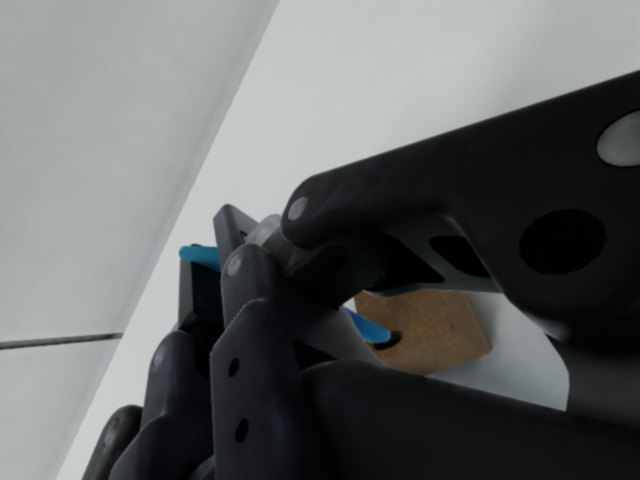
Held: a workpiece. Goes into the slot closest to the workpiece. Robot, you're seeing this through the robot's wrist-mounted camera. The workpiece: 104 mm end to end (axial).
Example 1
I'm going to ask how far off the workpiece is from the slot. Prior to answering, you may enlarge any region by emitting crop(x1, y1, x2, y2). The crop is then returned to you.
crop(330, 300, 450, 420)
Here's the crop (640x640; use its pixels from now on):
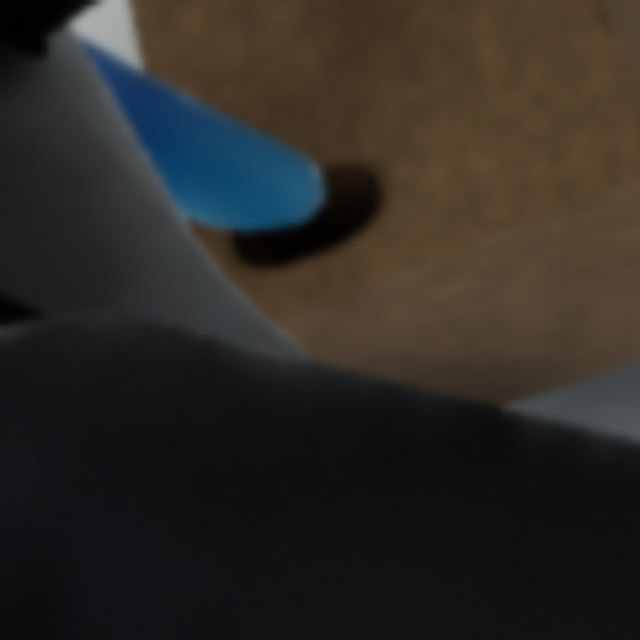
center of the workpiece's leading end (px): (298, 212)
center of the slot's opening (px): (305, 216)
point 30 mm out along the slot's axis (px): (118, 124)
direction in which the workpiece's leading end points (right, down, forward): [0.64, 0.43, 0.64]
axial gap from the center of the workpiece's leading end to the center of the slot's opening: 11 mm
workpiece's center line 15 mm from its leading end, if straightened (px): (203, 165)
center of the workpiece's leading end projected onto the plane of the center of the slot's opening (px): (362, 243)
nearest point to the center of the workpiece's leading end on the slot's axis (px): (241, 185)
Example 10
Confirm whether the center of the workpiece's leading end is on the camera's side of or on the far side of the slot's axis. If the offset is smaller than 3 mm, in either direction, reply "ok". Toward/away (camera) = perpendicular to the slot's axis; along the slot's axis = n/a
camera's side
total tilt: 0 degrees
